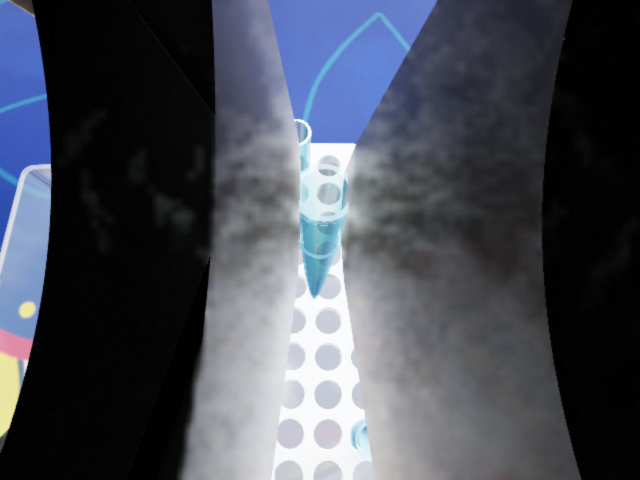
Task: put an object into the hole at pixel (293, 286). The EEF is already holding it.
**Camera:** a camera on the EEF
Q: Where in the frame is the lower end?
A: (314, 297)
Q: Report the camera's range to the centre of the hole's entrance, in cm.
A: 14.0 cm
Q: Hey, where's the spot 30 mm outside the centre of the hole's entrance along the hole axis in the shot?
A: (288, 256)
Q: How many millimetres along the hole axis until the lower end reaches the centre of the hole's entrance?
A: Hard to tell from nearly end-on: about 0 to 13 mm. A side view would settle it.
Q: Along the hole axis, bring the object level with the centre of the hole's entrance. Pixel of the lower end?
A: (314, 299)
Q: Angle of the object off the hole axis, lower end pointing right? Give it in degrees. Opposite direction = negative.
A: -1
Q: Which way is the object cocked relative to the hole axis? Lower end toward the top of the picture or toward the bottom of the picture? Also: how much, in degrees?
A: 0°
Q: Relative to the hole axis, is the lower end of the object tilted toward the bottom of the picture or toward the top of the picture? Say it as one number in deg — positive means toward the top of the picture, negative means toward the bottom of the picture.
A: 0
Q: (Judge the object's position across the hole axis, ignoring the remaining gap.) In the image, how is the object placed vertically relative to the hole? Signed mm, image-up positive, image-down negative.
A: -4.0 mm
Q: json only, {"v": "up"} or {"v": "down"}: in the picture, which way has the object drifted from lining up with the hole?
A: {"v": "down"}
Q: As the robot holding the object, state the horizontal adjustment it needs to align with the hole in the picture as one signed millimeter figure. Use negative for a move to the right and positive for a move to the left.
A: +6.3 mm
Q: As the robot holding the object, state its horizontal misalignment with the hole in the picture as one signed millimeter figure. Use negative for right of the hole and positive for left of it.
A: -6.3 mm
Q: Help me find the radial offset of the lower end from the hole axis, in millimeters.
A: 7.4 mm
